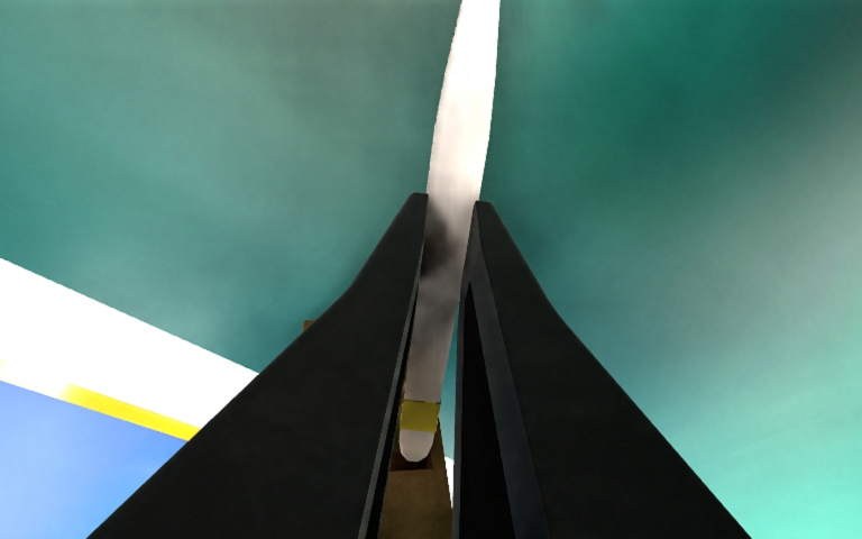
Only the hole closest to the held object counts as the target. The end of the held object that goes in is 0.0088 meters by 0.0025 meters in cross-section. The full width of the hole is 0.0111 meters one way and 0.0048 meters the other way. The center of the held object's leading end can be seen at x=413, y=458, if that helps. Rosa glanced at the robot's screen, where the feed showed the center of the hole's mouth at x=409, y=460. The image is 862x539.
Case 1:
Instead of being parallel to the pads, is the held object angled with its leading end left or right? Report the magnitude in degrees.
0°
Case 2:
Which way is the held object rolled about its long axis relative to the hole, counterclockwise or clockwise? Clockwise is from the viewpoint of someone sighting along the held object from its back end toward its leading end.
Clockwise
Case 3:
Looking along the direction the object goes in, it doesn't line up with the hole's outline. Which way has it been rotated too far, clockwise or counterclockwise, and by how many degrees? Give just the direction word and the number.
clockwise 9
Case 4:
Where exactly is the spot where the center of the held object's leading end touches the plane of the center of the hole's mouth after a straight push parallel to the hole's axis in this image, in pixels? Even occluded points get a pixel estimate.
x=412, y=460
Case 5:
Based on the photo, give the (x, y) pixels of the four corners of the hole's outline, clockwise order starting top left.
x=386, y=452, x=430, y=450, x=432, y=469, x=387, y=471
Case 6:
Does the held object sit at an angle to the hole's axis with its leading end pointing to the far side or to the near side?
Near side
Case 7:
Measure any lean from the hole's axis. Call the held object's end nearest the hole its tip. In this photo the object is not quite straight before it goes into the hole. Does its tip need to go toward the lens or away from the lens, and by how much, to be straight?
Away from the lens, 15°
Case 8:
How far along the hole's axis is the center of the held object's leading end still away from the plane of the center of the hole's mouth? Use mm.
1.5 mm
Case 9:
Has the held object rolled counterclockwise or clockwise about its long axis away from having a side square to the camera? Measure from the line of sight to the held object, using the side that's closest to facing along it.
Counterclockwise
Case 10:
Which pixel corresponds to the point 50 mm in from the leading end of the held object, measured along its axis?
x=437, y=278
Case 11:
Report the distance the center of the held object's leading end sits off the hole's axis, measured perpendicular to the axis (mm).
0.8 mm
